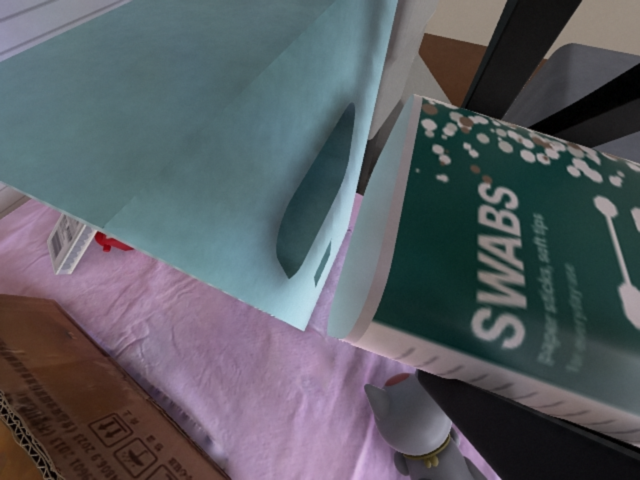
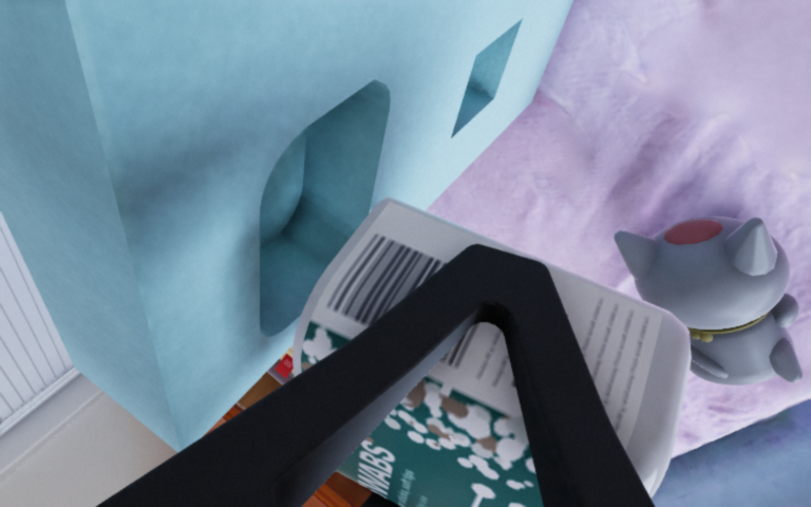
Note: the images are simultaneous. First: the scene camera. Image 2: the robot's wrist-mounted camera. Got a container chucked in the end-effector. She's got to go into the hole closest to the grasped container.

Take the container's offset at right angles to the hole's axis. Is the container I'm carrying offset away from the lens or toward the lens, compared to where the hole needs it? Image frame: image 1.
It's offset toward the lens.

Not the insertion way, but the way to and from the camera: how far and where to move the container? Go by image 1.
17.9 mm farther from the camera

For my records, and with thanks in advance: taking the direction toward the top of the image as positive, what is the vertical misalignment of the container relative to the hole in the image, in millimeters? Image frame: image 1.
-2.8 mm

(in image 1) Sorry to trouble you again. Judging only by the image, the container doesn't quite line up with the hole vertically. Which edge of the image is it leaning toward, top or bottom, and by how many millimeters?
Bottom, 2.8 mm

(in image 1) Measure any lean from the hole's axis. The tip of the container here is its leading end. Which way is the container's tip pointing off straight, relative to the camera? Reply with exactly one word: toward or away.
toward

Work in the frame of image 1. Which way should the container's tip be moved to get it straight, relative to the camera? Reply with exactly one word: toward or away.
away

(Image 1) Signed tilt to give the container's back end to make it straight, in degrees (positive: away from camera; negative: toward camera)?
-9°
